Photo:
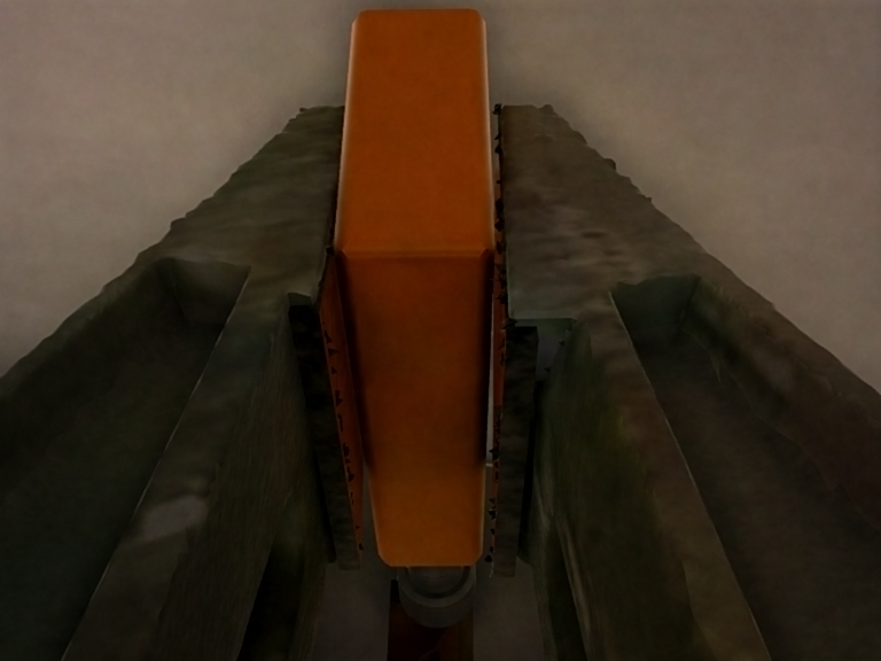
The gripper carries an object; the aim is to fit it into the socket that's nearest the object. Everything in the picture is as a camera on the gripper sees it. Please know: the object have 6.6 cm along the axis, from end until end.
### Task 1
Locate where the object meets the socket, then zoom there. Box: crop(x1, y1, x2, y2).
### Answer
crop(280, 301, 640, 661)
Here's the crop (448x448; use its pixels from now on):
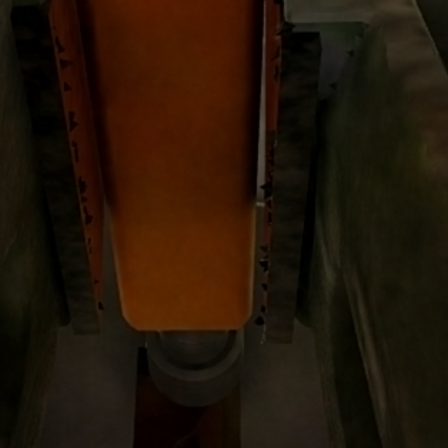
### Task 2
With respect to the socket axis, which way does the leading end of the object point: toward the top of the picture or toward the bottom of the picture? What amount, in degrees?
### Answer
up, 2°
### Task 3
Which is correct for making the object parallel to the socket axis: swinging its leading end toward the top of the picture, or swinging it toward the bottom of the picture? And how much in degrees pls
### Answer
down, 2°
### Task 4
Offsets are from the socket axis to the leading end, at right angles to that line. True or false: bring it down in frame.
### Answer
True
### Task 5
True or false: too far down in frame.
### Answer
False
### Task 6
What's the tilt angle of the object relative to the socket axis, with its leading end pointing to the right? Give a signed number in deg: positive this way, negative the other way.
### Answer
15
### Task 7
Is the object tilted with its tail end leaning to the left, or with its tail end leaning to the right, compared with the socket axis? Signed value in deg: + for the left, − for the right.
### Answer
15
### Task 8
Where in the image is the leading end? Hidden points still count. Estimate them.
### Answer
(195, 363)
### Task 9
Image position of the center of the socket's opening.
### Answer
(188, 404)
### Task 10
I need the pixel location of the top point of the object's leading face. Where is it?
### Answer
(195, 319)
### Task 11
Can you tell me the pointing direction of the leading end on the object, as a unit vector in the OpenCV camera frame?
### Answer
[0.01, 0.60, 0.80]
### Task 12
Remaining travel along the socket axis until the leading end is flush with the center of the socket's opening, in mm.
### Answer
4.5 mm
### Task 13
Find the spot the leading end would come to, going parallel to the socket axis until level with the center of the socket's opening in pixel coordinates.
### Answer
(182, 384)
